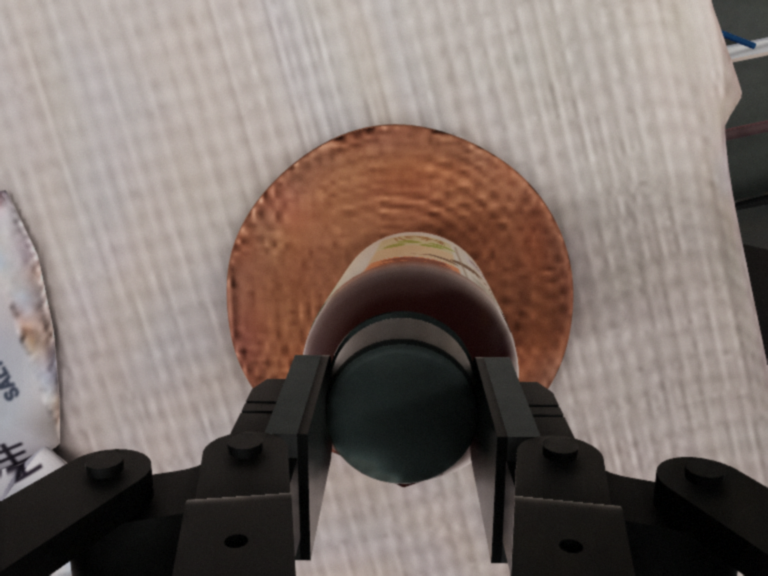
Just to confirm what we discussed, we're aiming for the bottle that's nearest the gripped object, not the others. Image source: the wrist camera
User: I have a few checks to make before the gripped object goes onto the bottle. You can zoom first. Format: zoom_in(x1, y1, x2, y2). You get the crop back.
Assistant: zoom_in(180, 140, 570, 530)
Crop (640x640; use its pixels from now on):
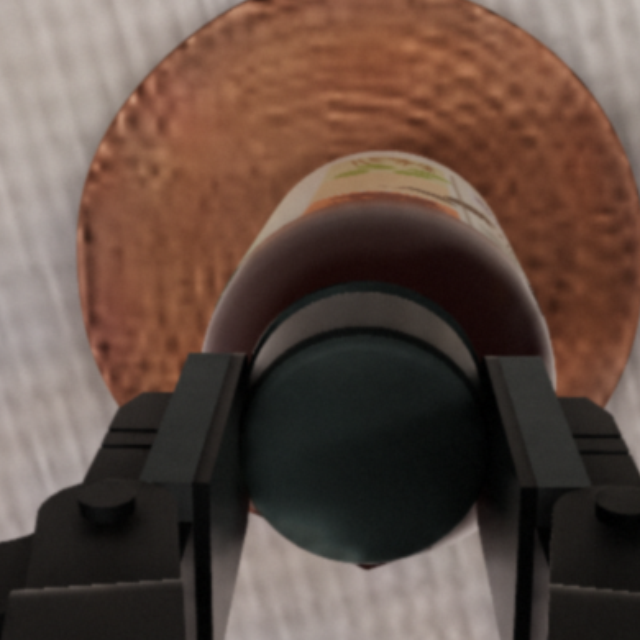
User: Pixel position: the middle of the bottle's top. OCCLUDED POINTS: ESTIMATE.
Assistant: (370, 483)
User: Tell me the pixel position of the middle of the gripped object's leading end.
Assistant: (364, 394)
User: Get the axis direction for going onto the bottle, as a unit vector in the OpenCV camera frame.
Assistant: [0.05, -0.14, 0.99]
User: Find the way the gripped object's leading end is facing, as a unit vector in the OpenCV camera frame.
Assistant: [0.03, -0.26, 0.97]
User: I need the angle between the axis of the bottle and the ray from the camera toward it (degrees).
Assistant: 18.7
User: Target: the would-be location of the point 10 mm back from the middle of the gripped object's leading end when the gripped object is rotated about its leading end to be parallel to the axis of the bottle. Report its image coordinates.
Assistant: (362, 416)
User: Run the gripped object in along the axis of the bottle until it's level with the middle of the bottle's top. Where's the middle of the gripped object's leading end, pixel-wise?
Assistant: (366, 376)
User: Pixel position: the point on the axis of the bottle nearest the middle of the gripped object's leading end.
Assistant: (368, 508)
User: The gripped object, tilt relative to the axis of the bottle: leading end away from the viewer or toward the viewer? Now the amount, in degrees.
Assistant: 6.4 degrees toward
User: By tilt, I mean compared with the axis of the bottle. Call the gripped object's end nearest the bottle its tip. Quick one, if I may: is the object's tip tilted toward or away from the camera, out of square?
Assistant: Toward
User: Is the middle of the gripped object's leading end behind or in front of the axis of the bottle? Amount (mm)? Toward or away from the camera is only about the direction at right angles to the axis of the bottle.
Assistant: 14.6 mm in front
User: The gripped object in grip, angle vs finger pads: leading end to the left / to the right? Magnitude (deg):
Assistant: 0.5 degrees right
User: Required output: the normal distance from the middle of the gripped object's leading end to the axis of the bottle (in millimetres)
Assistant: 14.7
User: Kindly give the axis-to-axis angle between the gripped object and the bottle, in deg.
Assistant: 6.6
